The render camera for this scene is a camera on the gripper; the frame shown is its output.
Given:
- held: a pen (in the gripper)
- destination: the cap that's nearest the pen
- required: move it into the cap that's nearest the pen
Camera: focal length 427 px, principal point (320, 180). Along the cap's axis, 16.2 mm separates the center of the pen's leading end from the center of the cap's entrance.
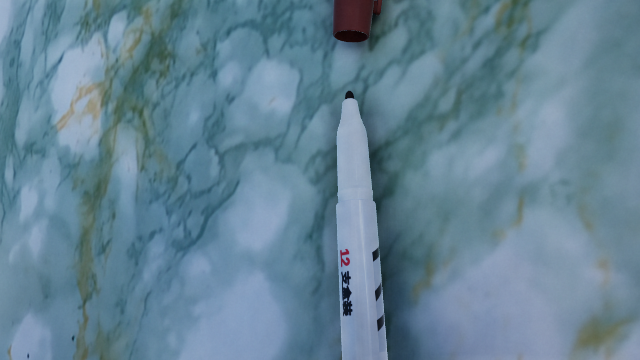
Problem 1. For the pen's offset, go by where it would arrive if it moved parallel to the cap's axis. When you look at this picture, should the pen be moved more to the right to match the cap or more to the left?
left

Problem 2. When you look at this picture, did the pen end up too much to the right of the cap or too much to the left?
right

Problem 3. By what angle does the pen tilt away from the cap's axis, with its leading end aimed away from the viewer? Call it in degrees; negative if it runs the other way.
17.7

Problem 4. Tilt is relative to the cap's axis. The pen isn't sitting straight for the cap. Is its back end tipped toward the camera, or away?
Toward

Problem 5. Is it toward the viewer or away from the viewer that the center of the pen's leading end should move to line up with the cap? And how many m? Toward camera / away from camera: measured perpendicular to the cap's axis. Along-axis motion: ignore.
0.0028 m away

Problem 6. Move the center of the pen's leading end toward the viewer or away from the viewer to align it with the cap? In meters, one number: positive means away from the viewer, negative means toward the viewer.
0.0028

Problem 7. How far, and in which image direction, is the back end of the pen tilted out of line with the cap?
6.7° to the right

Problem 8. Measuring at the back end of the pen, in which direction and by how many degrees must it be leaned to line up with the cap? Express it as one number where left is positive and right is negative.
+6.7°
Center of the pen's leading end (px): (349, 90)
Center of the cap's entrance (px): (351, 36)
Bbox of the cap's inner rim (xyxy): [334, 30, 367, 42]
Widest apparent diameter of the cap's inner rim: 33 px
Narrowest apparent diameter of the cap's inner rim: 11 px
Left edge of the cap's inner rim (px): (334, 35)
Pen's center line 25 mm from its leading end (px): (354, 175)
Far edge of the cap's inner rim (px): (350, 42)
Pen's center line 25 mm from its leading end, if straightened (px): (342, 180)
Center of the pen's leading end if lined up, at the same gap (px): (346, 93)
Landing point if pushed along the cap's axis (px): (353, 33)
